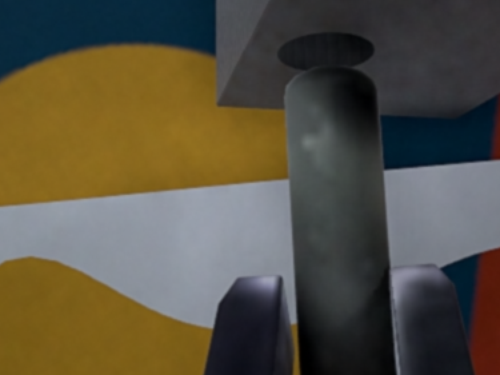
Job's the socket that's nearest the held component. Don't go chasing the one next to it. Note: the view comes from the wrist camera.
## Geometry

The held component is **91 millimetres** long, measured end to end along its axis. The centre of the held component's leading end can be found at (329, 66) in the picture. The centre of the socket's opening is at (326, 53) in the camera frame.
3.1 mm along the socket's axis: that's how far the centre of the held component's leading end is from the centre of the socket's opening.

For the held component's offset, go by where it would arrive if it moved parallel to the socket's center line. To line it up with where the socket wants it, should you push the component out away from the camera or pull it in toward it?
Push out
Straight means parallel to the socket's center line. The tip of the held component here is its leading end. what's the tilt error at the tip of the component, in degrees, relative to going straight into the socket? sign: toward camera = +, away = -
+11°
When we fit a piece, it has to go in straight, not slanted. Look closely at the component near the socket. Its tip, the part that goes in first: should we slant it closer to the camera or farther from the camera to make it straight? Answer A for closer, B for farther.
B
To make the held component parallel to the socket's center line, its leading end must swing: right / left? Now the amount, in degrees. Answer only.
0°
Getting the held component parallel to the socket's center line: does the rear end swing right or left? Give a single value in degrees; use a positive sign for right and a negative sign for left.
0
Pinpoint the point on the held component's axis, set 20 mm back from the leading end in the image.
(336, 187)
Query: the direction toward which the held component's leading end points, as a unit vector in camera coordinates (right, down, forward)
[-0.07, -0.99, 0.11]
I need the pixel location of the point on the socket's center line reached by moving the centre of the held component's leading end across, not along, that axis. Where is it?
(327, 70)
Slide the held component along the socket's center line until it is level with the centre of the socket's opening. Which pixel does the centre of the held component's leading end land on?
(328, 49)
